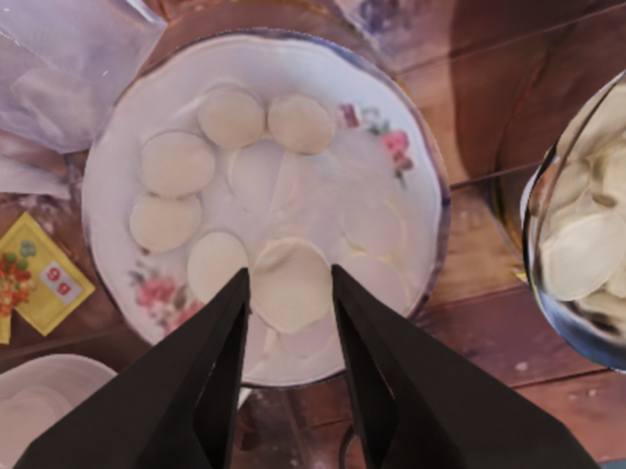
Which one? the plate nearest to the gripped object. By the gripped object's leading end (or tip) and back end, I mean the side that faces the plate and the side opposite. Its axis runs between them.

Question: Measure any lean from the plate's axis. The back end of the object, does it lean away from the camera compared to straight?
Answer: Yes
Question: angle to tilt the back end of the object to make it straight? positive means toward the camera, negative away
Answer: +18.6°
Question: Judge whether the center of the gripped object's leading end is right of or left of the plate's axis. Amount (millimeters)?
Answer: right, 23.1 mm
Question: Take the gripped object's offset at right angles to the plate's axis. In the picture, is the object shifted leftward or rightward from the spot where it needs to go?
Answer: It's shifted rightward.
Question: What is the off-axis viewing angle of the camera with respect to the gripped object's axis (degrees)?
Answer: 47.2°
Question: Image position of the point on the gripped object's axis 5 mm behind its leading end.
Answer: (290, 294)
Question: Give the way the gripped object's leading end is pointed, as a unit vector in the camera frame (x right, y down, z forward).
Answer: [0.06, -0.46, 0.89]
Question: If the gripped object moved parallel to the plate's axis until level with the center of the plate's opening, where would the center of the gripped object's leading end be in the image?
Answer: (292, 263)
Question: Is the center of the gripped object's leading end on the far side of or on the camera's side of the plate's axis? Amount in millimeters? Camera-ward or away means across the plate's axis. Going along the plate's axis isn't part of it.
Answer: far side, 9.8 mm
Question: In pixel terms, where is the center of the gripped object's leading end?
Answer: (290, 286)
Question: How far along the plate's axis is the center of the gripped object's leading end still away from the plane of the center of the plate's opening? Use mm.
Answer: Unclear from this far: probably 21 to 37 mm. A closer look would help.
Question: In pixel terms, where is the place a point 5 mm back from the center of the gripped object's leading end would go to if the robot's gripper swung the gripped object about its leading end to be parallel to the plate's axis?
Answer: (290, 291)
